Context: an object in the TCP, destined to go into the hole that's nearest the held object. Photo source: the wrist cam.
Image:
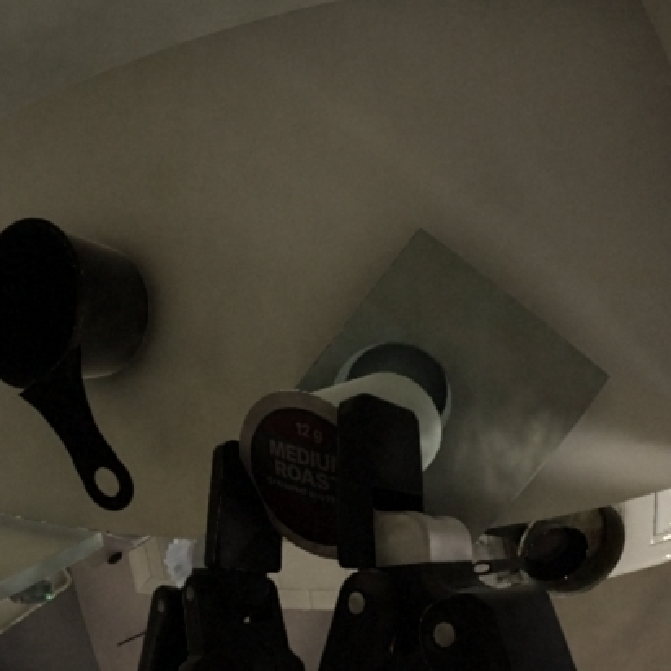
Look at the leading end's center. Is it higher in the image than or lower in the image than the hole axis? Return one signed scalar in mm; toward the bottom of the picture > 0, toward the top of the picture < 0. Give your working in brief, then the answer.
Leading end at [392, 423], hole at [390, 400]
Gap along the axis ≈ 8.8 mm
Pushed straight in, it lands at [394, 419]
Its miss has a component of 18.2 px toward the bottom of the picture
Scale that way ≈ 2.84 px/mm
Offset = 18.2 / 2.84 = 6.4 mm
So: 6.4
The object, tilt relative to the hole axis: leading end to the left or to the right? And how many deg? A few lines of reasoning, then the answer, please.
Leading end at [392, 423]
30 mm back along its center line: [339, 458]
If it were straight, that would be at [385, 442]
The difference has a component of 46.8 px to the left
At about 3.64 px/mm, that's 46.8 / 3.64 = 12.9 mm
Its back end leans asin(12.9 / 30) = 25° that way, so its leading end points to the right
So: right, 25 degrees
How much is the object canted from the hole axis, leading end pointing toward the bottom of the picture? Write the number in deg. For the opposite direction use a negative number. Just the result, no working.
-11
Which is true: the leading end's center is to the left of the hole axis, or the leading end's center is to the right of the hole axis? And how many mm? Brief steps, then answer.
Leading end at [392, 423], hole at [390, 400]
Gap along the axis ≈ 8.8 mm
Pushed straight in, it lands at [394, 419]
Its miss has a component of 3.8 px to the right
Scale that way ≈ 2.88 px/mm
Offset = 3.8 / 2.88 = 1.3 mm
So: right, 1.3 mm
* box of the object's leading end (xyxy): [347, 371, 443, 472]
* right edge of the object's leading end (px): [443, 432]
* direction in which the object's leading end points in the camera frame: [0.61, -0.10, 0.79]
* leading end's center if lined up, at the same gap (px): [388, 404]
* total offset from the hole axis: 6.5 mm
